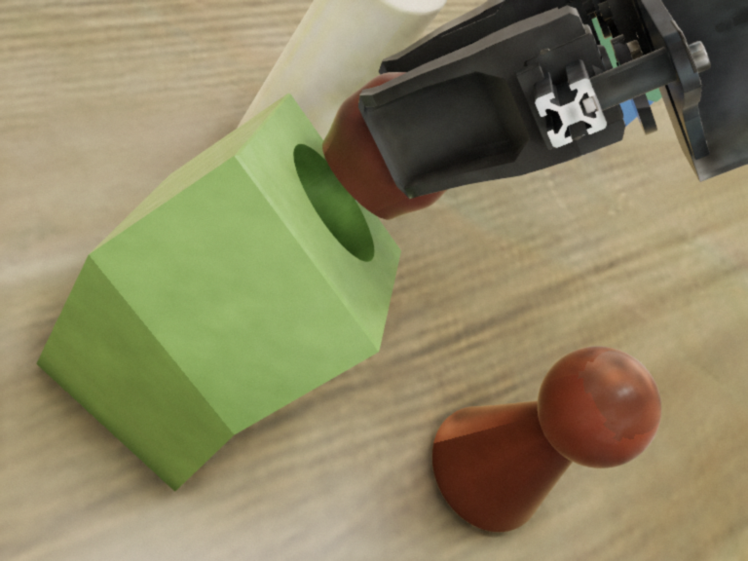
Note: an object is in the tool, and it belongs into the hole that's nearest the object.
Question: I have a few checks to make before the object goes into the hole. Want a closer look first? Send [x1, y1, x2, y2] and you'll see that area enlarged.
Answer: [210, 80, 480, 350]
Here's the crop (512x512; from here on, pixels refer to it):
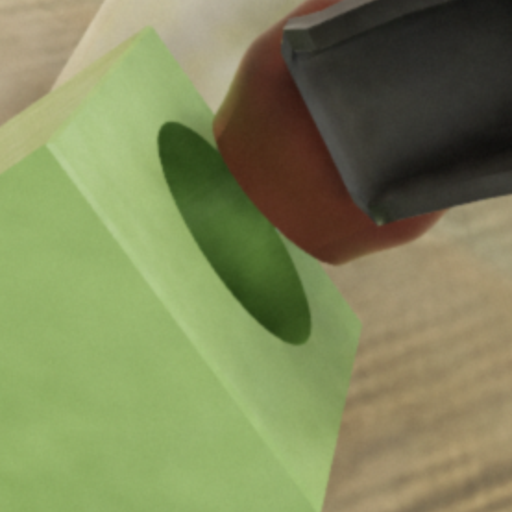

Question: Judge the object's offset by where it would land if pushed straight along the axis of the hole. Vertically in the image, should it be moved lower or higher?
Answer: Lower

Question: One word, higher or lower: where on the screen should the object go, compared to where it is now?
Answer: lower

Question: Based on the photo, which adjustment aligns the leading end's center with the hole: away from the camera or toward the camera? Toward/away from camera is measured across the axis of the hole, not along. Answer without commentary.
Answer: Toward

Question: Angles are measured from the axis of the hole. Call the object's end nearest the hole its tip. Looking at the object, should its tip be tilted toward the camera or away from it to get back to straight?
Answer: toward

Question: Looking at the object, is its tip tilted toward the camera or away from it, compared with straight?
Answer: away

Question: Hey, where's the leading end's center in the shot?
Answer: [282, 187]

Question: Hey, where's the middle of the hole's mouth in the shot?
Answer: [236, 232]

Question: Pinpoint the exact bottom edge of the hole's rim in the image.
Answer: [306, 341]

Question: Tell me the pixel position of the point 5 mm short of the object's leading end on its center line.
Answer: [311, 162]

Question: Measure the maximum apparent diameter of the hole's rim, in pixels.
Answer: 260

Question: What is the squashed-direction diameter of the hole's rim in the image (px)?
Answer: 74

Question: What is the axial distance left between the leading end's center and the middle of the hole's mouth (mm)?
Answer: 7

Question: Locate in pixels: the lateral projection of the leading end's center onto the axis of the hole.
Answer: [283, 202]

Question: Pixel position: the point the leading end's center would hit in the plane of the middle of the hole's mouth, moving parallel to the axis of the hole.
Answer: [236, 217]

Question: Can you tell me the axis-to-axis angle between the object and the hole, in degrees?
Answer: 9

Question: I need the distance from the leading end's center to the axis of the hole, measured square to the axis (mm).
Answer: 4
